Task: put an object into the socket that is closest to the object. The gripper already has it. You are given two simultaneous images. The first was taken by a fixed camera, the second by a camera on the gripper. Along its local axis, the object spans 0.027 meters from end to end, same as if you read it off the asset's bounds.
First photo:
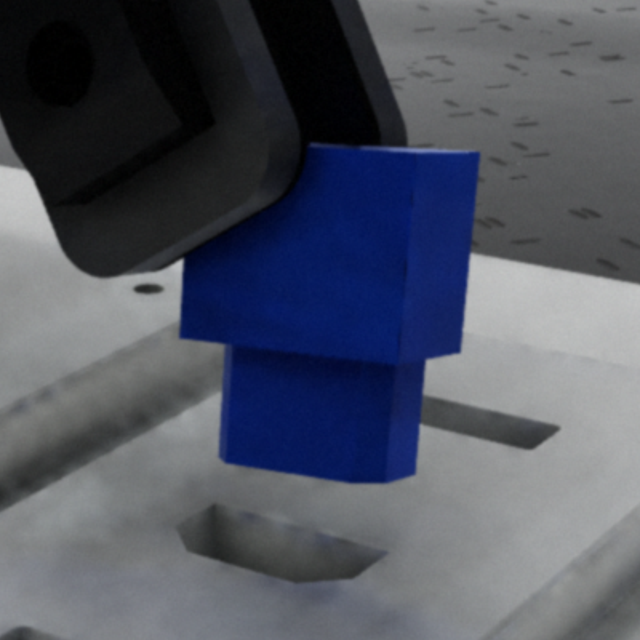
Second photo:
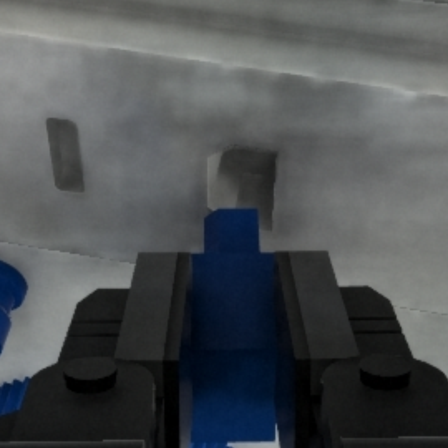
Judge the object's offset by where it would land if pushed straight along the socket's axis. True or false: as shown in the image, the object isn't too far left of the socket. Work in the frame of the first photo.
True
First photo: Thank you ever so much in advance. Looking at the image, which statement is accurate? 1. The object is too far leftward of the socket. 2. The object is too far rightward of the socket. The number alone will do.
2
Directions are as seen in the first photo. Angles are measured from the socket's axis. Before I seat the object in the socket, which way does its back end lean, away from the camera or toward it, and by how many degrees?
Away from the camera, by 12.7 degrees.
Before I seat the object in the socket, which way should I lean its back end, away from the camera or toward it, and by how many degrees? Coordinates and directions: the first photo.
Toward the camera, by 12.7 degrees.
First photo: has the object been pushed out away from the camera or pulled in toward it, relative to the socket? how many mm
pulled in toward the camera, 1.9 mm
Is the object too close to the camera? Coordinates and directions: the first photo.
Yes.
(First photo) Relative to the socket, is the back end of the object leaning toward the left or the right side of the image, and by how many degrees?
Toward the right side, 1.6 degrees
